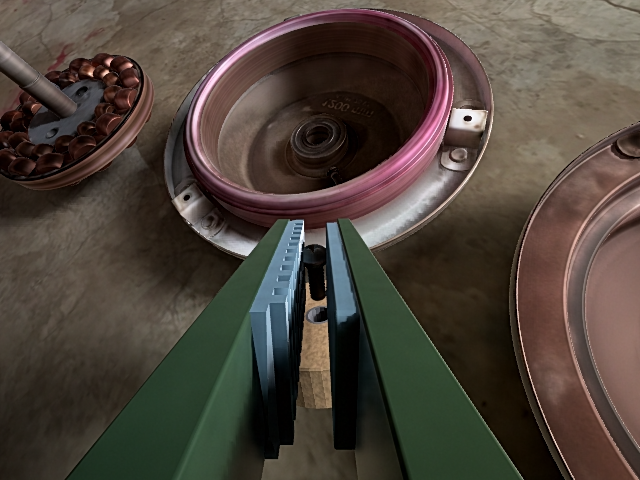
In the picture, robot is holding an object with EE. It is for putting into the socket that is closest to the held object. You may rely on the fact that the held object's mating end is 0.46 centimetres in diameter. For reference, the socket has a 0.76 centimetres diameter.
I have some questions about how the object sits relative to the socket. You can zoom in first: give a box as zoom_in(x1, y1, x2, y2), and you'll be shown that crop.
zoom_in(240, 240, 390, 390)
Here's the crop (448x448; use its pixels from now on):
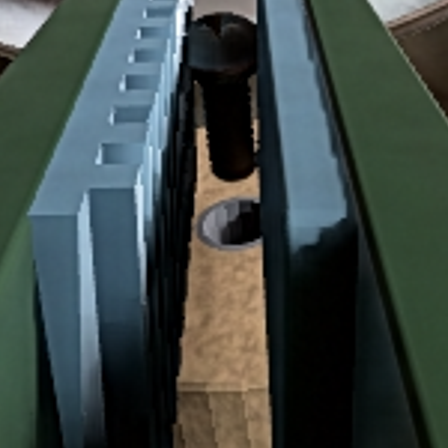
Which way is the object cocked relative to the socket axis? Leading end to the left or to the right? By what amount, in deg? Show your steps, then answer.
Leading end at [234, 169]
10 mm back along its center line: [224, 81]
If it were straight, that would be at [220, 78]
The difference has a component of 2.9 px to the right
At about 10.76 px/mm, that's 2.9 / 10.76 = 0.3 mm
Its rear end leans asin(0.3 / 10) = 2° that way, so its leading end points to the left
Final answer: Left, 2°
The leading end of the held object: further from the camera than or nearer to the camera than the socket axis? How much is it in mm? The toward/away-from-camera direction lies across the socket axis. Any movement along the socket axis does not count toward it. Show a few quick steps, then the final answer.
Leading end at [234, 169], socket at [238, 222]
Gap along the axis ≈ 9.7 mm
Pushed straight in, it lands at [245, 249]
Its miss has a component of 28.3 px nearer to the camera
Scale that way ≈ 5.95 px/mm
Offset = 28.3 / 5.95 = 4.8 mm
Final answer: Nearer, 4.8 mm
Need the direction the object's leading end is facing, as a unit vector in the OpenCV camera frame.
[0.09, 0.90, 0.44]
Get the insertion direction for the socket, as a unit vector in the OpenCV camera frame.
[0.12, 0.92, 0.36]
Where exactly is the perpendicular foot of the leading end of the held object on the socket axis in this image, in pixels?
[226, 144]
